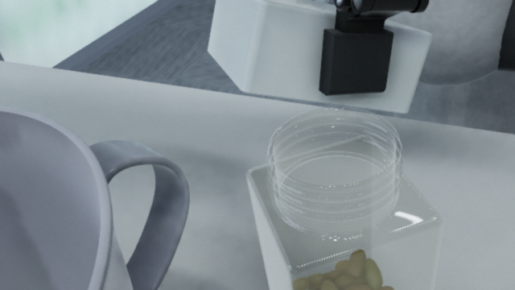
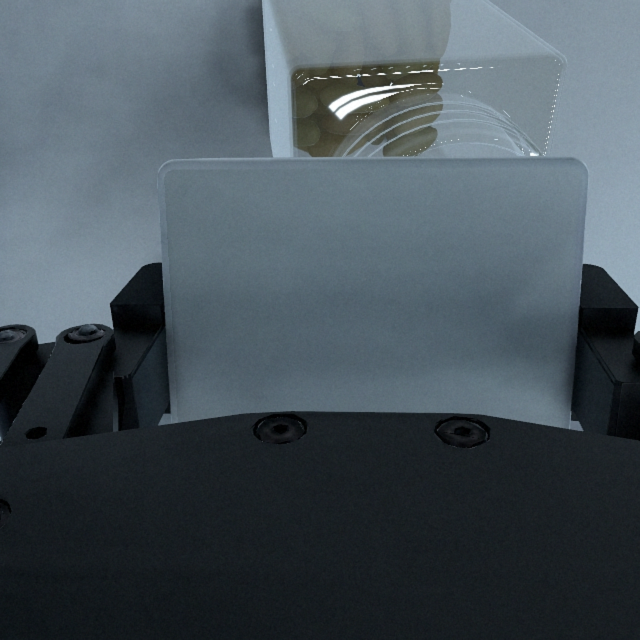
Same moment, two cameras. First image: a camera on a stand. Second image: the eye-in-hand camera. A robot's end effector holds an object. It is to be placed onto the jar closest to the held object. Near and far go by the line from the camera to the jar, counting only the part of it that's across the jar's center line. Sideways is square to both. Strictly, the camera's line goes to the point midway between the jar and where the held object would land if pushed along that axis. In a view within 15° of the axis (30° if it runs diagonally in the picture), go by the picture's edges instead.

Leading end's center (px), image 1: (299, 79)
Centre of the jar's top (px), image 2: (451, 248)
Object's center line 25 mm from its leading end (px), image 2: (366, 366)
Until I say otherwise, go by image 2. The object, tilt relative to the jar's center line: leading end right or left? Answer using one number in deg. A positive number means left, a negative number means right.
-1.2
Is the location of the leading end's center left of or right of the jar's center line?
Left
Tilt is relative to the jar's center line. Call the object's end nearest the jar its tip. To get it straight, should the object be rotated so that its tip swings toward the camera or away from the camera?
Toward the camera
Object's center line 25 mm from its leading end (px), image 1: (316, 8)
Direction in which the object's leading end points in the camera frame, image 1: [-0.20, 0.92, 0.34]
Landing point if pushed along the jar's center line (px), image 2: (353, 273)
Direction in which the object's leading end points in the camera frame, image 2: [0.07, -0.23, 0.97]
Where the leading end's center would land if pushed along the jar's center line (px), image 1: (302, 118)
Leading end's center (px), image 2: (368, 325)
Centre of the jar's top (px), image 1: (332, 142)
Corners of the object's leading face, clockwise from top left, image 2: (199, 158), (546, 155), (525, 480), (213, 472)
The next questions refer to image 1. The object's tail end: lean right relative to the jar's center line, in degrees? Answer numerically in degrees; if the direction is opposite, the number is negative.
18.3
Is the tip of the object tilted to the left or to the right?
The tip is tilted to the left.
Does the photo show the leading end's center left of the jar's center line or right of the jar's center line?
Left
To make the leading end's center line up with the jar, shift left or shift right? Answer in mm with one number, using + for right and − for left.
10.0
